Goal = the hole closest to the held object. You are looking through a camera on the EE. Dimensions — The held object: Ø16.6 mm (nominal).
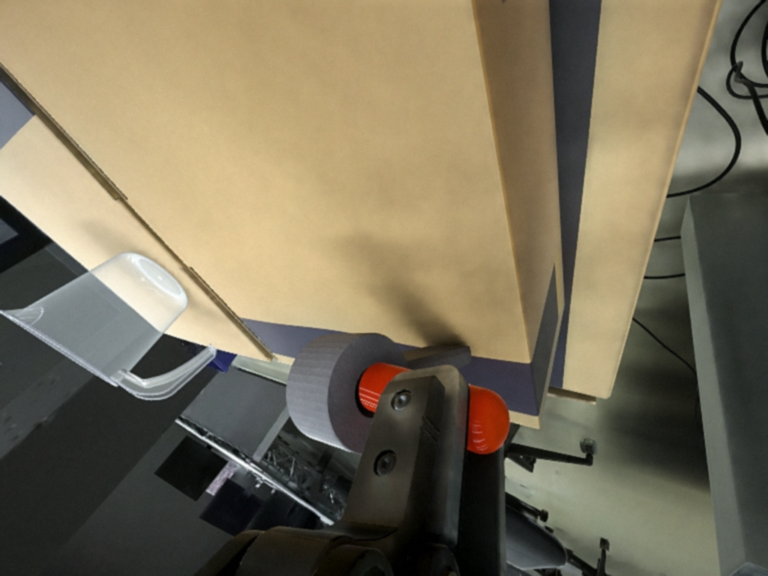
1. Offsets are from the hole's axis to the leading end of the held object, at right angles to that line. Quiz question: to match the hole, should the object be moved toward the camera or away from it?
Away from it

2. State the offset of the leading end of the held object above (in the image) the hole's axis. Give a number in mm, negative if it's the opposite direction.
1.9

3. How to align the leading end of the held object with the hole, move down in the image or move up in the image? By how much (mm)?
Down, 1.9 mm

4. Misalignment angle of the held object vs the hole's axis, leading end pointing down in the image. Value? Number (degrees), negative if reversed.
-7

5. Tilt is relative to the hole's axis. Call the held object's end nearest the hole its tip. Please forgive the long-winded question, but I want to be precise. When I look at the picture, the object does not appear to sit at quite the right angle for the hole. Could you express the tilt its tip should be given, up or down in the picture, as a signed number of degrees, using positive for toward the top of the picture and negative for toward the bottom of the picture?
-7°

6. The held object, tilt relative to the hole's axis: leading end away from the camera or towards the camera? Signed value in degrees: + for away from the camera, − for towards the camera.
3
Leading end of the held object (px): (376, 386)
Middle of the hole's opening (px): (374, 391)
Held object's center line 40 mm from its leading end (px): (474, 417)
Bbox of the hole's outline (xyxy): [354, 365, 391, 417]
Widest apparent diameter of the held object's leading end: 49 px
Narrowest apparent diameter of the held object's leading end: 35 px
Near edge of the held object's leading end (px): (358, 383)
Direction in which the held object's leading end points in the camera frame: [-0.66, 0.01, 0.75]
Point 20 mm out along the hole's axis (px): (417, 397)
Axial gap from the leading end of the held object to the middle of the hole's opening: 2.7 mm
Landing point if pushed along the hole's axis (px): (371, 385)
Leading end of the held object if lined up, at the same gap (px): (379, 392)
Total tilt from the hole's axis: 8 degrees
